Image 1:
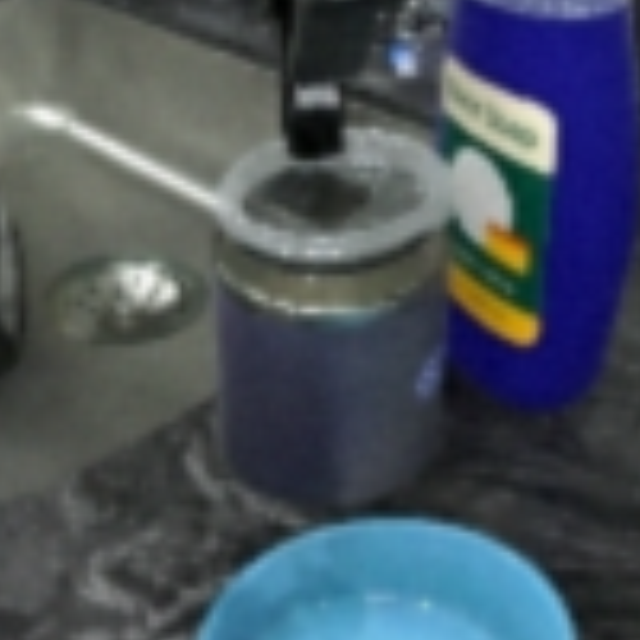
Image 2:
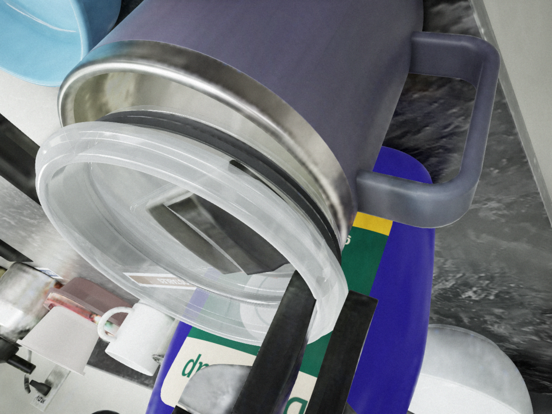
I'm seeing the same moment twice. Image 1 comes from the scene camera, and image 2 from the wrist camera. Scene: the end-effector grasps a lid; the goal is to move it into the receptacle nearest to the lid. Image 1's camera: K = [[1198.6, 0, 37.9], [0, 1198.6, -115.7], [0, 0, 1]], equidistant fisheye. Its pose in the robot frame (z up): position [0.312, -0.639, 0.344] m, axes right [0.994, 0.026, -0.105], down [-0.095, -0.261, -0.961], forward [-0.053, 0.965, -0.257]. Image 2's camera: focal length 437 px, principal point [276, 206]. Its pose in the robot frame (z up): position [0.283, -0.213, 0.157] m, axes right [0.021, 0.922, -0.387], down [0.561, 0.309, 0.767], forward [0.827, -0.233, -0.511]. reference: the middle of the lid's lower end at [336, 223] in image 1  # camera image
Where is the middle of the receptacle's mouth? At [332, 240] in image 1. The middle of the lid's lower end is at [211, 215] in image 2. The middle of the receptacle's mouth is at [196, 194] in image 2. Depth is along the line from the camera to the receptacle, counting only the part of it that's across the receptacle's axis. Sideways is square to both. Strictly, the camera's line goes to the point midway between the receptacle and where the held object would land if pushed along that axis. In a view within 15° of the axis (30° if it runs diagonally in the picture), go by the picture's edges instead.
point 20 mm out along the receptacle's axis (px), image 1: [332, 194]
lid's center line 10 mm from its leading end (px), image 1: [334, 200]
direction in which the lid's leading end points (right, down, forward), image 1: [0.16, 0.96, 0.23]
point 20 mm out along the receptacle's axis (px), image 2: [160, 251]
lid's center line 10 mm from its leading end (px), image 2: [194, 242]
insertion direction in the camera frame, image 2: [0.39, -0.77, 0.51]
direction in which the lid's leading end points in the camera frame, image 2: [0.37, -0.74, 0.56]
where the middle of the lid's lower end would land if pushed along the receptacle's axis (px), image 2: [216, 206]
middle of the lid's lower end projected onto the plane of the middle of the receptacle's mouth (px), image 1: [336, 231]
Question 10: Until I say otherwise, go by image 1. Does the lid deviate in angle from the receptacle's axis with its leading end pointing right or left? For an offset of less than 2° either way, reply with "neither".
right
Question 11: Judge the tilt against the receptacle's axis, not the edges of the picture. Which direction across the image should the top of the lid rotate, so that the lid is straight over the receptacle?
Right
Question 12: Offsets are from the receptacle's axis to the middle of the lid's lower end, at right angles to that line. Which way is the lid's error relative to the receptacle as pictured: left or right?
Right
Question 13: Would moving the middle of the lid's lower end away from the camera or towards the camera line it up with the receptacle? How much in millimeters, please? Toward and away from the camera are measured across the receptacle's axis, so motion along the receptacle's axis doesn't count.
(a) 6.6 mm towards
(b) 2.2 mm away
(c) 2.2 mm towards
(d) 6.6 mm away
a
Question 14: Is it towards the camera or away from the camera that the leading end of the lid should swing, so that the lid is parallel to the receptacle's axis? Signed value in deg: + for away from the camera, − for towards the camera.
1
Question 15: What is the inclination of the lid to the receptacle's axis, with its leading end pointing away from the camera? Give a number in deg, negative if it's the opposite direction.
-1
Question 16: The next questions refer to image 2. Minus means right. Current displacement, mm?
-6.8 mm
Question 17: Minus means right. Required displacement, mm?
6.8 mm
